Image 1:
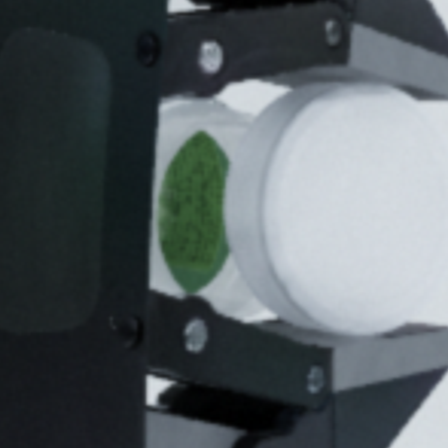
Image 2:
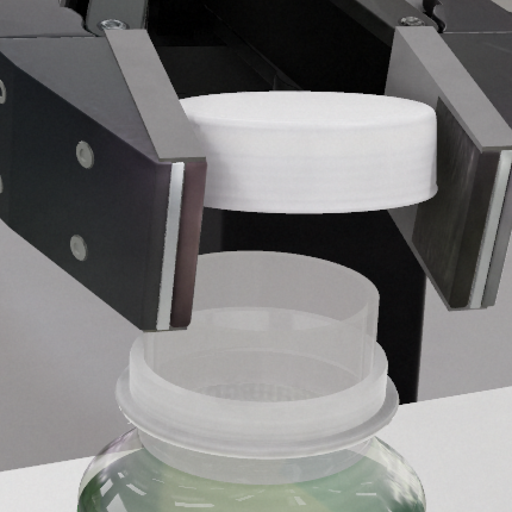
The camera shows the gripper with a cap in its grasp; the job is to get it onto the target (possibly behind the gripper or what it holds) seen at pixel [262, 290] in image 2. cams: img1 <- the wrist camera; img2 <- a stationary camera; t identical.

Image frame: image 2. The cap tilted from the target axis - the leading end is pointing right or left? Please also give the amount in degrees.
2° right

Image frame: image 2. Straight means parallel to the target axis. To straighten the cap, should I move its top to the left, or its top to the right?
Top to the right

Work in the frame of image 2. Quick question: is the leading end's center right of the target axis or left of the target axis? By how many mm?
4.6 mm right

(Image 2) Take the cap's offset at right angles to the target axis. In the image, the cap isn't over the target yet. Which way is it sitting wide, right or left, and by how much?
Right, 4.6 mm

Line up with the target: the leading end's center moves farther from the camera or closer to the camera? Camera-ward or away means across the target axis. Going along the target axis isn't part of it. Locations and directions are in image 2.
farther

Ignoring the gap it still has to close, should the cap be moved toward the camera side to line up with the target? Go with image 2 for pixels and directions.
No

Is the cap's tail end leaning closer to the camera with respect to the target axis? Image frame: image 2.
no

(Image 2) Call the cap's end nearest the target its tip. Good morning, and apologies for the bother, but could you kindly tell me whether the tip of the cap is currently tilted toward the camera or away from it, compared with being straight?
Toward

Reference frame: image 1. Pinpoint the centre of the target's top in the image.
(234, 216)

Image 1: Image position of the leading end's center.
(330, 206)

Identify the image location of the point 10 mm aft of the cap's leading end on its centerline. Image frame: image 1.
(364, 209)

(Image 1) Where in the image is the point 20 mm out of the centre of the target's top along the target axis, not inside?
(307, 223)

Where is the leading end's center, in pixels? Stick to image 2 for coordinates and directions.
(299, 189)

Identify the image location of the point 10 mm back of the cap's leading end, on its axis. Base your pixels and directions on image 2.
(299, 119)

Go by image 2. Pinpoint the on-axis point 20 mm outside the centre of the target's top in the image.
(268, 161)

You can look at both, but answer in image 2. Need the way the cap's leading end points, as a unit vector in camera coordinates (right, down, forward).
[-0.01, 0.98, 0.20]

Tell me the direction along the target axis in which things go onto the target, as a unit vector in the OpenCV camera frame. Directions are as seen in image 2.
[-0.06, 0.94, 0.34]

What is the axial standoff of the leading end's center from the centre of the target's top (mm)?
17.7

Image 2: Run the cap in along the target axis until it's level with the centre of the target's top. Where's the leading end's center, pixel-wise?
(293, 305)

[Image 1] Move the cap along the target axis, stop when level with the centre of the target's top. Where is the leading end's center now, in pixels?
(265, 201)
